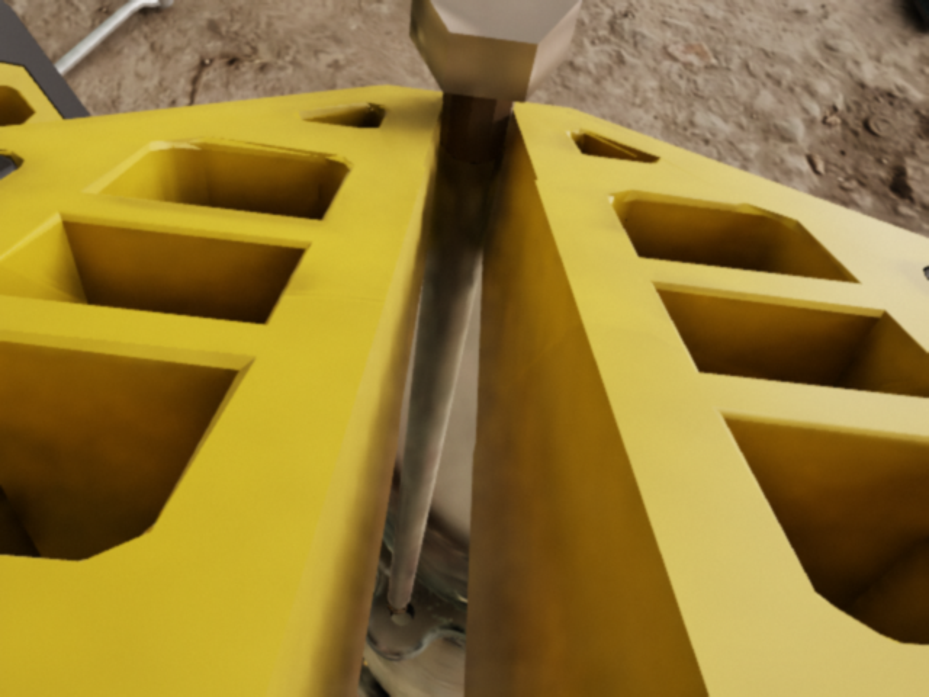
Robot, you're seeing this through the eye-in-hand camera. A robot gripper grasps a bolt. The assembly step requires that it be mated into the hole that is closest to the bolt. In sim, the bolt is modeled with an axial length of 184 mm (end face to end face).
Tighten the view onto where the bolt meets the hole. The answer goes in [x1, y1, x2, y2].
[350, 520, 500, 670]
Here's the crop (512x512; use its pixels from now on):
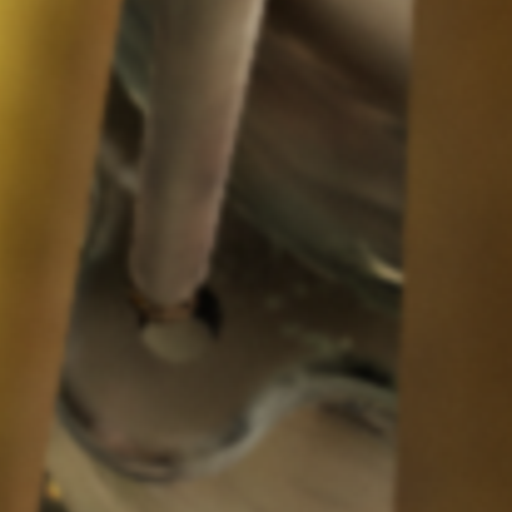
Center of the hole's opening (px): (180, 319)
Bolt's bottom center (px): (164, 288)
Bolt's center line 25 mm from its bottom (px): (177, 207)
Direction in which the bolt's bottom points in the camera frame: [-0.10, 0.47, 0.88]
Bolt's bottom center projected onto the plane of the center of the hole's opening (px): (163, 290)
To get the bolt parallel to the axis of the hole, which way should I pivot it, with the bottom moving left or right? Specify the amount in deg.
1° right
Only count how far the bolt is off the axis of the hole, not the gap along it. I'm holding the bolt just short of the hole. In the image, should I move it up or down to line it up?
down
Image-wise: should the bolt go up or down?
Down
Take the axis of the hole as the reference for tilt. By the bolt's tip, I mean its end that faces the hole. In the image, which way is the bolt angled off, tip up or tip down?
Tip up
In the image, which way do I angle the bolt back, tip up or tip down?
Tip down
